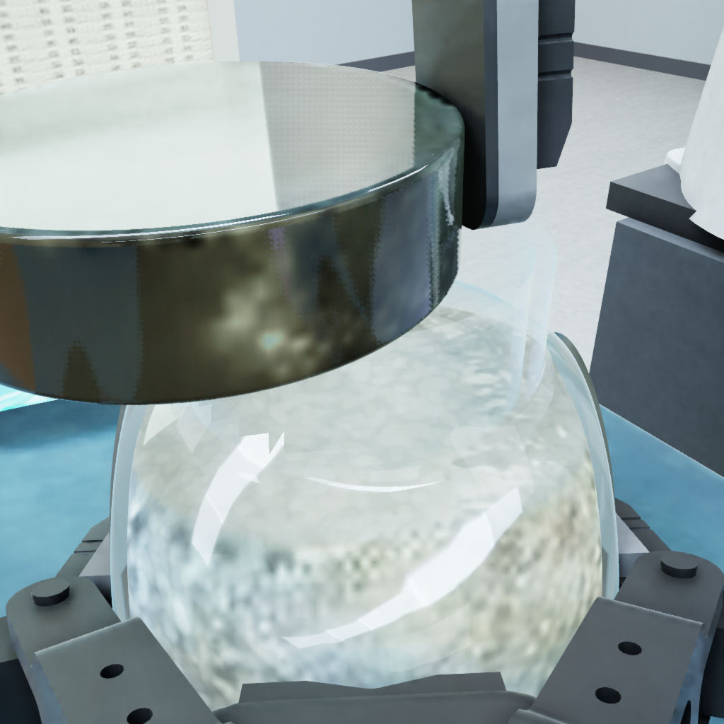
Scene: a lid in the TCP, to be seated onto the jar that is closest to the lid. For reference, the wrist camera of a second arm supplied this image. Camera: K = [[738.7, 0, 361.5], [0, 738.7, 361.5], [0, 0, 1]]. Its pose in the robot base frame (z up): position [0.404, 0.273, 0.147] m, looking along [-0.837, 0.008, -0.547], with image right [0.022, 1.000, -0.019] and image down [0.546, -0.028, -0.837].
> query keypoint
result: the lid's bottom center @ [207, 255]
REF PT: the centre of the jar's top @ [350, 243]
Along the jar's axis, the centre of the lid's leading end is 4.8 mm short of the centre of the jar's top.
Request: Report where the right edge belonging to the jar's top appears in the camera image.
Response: [547, 229]
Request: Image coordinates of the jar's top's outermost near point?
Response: [379, 351]
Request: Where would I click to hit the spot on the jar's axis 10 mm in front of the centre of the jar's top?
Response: [348, 178]
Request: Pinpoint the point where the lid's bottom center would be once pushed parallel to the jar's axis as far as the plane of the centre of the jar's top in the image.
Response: [211, 288]
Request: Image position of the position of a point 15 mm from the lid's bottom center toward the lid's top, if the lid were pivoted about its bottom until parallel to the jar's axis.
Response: [190, 140]
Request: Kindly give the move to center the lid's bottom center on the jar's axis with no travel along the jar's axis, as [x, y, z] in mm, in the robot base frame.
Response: [-13.4, 18.5, 0.0]
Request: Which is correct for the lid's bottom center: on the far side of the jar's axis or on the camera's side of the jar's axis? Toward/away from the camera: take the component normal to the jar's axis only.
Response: Camera's side
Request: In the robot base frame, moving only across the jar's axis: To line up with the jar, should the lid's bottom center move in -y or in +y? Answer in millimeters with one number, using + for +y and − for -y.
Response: +18.5
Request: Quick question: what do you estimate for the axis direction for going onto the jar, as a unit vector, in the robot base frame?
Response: [0.00, 0.00, -1.00]
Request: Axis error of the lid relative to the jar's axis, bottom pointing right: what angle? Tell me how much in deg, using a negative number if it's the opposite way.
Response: +1
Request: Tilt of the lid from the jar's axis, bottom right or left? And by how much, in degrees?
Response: Right, 1°
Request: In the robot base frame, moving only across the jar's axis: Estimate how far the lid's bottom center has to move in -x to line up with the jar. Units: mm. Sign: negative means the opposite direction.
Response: +13.4
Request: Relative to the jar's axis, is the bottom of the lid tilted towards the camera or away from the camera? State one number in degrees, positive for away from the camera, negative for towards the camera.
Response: +1
